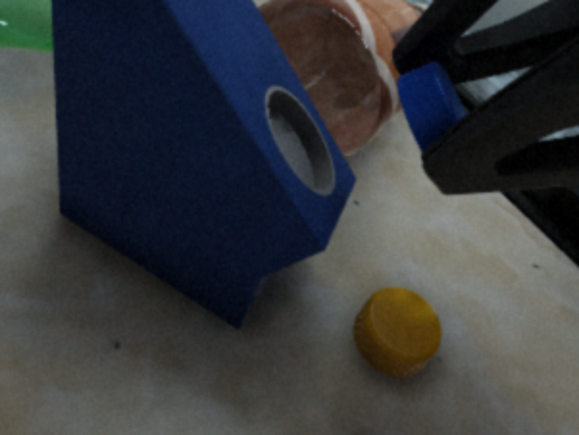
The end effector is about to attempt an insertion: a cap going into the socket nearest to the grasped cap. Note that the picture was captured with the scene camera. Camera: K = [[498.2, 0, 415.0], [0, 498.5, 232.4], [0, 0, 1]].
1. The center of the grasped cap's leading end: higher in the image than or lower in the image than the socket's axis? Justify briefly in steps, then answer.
Leading end at (422, 128), socket at (303, 141)
Gap along the axis ≈ 31.8 mm
Pushed straight in, it lands at (323, 175)
Its miss has a component of 39.6 px down in the image
Scale that way ≈ 3.6 px/mm
Offset = 39.6 / 3.6 = 11.0 mm
Answer: lower
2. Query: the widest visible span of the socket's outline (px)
112
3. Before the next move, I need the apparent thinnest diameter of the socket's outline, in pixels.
40
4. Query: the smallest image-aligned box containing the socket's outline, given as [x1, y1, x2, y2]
[268, 90, 332, 190]
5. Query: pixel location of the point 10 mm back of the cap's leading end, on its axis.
(455, 113)
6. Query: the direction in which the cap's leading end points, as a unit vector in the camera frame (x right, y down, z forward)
[-0.90, 0.35, 0.27]
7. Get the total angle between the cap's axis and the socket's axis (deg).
2
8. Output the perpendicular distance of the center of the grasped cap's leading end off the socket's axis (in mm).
11.2
